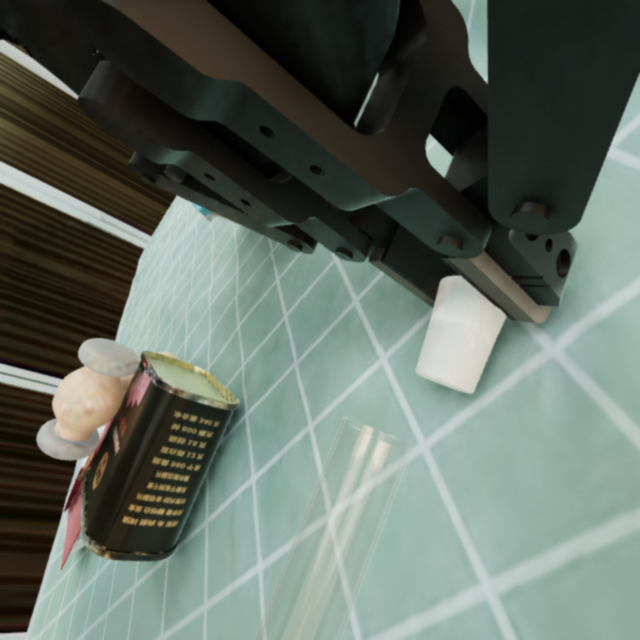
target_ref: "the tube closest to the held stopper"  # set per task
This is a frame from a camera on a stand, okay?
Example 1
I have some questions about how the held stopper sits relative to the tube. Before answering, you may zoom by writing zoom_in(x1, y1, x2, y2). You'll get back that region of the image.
zoom_in(330, 240, 600, 510)
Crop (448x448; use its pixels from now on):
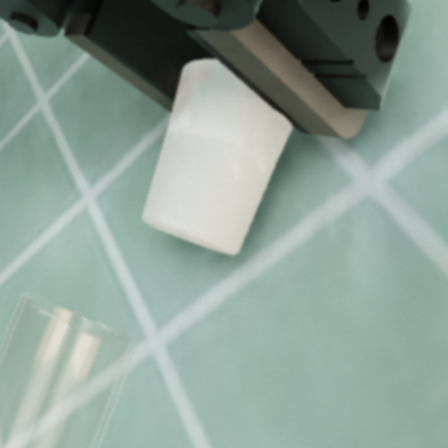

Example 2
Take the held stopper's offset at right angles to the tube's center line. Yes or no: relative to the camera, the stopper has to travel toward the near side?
Yes

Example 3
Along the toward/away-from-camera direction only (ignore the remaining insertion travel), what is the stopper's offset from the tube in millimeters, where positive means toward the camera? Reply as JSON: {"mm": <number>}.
{"mm": -4.0}

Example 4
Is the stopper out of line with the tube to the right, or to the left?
right

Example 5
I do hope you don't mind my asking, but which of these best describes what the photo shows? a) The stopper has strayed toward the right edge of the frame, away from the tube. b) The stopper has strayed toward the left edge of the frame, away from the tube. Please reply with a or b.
a

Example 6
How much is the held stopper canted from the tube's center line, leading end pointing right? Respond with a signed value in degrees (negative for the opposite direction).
+1.1
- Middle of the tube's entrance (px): (78, 318)
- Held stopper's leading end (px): (187, 238)
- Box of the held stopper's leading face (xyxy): [140, 220, 237, 256]
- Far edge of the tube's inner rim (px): (83, 313)
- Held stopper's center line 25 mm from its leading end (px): (236, 98)
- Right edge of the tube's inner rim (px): (132, 343)
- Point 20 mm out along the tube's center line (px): (123, 202)
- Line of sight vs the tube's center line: 83.6°
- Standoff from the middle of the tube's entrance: 18.7 mm
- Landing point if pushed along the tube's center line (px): (146, 346)
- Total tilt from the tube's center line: 1.1°
